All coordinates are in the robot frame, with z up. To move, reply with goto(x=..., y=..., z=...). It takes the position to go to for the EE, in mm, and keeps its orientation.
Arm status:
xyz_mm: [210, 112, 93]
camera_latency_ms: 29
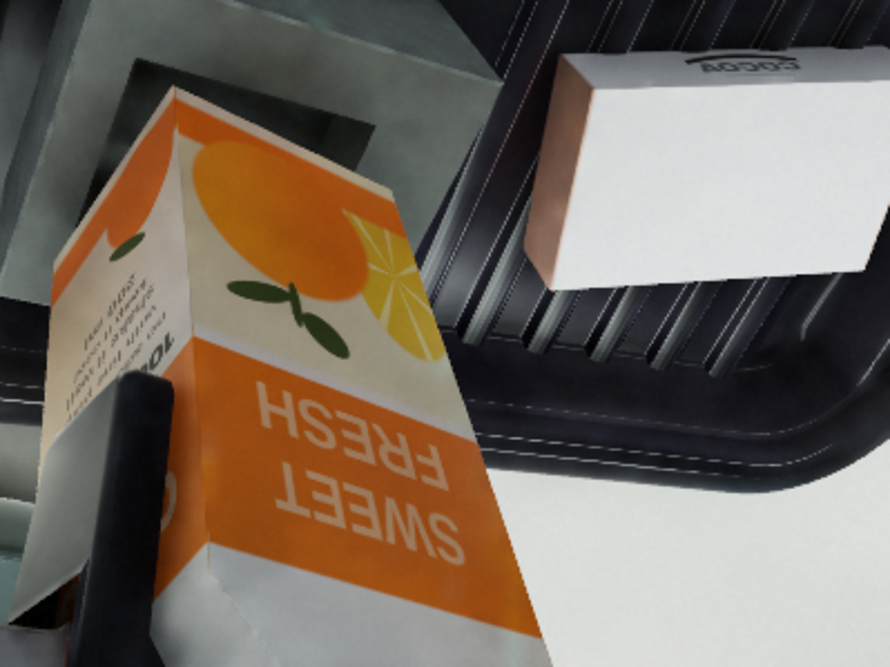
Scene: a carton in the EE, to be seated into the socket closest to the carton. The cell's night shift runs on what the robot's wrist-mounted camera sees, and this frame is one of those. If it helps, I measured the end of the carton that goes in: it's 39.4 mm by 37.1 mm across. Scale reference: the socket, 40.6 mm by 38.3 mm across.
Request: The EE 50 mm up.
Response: goto(x=210, y=112, z=143)
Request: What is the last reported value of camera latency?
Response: 29 ms
